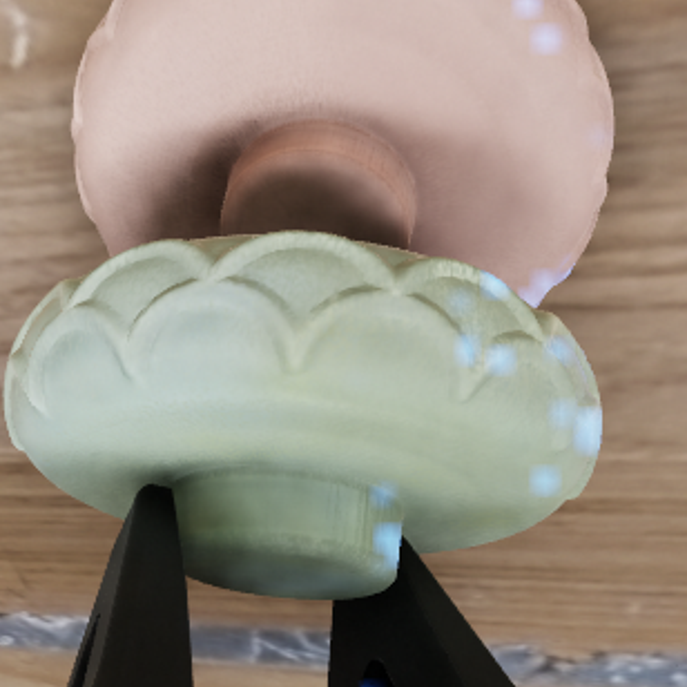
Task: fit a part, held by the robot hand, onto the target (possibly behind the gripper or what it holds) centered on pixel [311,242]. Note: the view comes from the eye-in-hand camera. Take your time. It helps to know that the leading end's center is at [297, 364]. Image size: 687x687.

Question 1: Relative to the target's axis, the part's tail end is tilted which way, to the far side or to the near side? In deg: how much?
Far side, 22°
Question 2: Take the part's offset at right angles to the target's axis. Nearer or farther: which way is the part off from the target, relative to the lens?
Farther
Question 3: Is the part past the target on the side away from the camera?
Yes
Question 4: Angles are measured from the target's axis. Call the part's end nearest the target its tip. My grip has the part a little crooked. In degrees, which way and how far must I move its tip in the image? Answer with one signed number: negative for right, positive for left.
-7°
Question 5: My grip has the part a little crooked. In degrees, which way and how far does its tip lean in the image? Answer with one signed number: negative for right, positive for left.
7°
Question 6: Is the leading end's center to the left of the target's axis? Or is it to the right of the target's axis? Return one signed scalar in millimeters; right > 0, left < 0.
1.8
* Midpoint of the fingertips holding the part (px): [258, 537]
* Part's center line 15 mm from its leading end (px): [287, 481]
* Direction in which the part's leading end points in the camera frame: [0.11, -0.93, 0.34]
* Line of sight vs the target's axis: 36°
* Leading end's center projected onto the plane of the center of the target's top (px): [321, 258]
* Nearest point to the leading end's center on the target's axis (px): [286, 348]
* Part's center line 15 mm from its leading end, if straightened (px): [277, 454]
